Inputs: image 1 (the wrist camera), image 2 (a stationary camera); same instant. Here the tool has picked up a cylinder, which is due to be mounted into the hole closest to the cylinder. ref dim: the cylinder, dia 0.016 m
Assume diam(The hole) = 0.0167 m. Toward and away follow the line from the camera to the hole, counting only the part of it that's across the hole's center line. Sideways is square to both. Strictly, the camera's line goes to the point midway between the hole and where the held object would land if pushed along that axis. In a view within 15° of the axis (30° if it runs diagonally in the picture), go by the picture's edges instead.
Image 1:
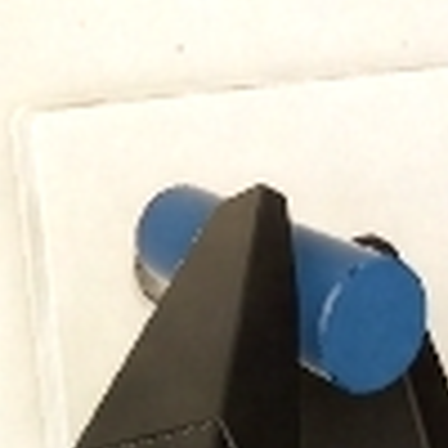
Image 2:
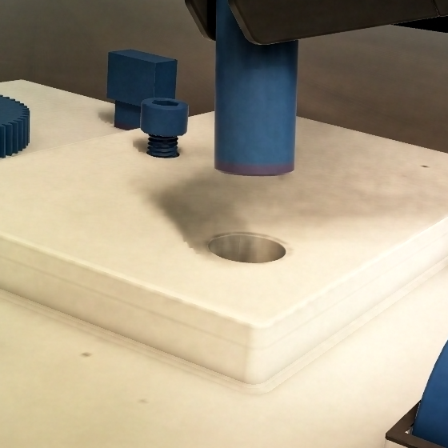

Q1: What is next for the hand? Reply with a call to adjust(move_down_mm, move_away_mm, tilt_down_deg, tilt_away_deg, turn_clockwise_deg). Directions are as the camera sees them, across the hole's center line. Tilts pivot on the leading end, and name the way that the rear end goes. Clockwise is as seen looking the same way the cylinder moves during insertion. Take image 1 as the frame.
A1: adjust(4.7, 11.3, 0, -9, 0)
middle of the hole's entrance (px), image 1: [179, 263]
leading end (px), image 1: [179, 232]
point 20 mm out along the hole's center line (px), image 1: [219, 286]
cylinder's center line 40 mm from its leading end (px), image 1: [329, 303]
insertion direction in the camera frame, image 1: [-0.38, -0.06, 0.92]
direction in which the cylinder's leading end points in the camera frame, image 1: [-0.50, -0.12, 0.85]
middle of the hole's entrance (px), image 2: [247, 247]
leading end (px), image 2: [254, 170]
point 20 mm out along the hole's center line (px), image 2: [255, 160]
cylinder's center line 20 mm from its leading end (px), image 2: [256, 69]
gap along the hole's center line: 21.4 mm
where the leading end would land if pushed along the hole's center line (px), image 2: [245, 269]
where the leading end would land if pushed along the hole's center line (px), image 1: [140, 214]

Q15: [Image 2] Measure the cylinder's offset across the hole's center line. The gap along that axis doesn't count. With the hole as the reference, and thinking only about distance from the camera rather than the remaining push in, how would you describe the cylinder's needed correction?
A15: Further from the camera
